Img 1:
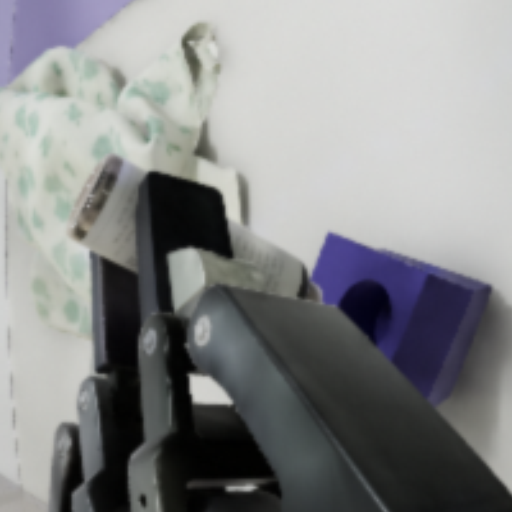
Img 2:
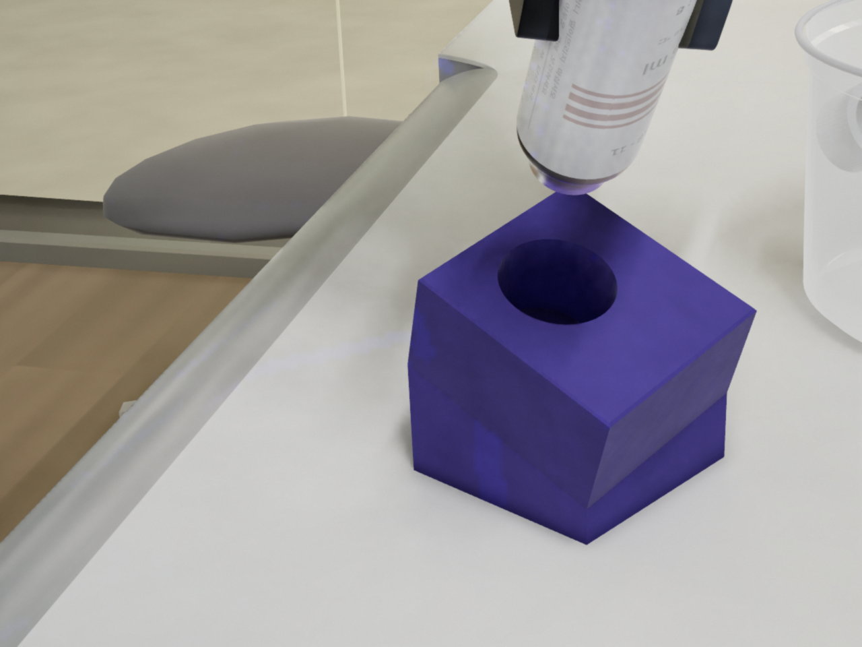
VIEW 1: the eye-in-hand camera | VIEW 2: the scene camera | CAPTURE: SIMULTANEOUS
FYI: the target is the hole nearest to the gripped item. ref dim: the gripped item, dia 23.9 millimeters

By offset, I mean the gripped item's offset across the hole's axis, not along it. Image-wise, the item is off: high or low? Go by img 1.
Low

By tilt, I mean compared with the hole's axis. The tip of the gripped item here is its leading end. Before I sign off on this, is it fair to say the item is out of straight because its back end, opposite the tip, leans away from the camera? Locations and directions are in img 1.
Yes

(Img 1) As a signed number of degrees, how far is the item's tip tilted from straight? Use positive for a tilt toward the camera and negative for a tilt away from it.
+8°

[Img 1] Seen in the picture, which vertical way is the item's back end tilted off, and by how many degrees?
Up, 12°

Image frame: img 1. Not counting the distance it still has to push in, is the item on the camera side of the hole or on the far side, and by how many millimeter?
On the camera side, 3.9 mm.

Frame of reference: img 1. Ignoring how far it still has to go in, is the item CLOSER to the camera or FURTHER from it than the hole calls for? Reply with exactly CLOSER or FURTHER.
CLOSER
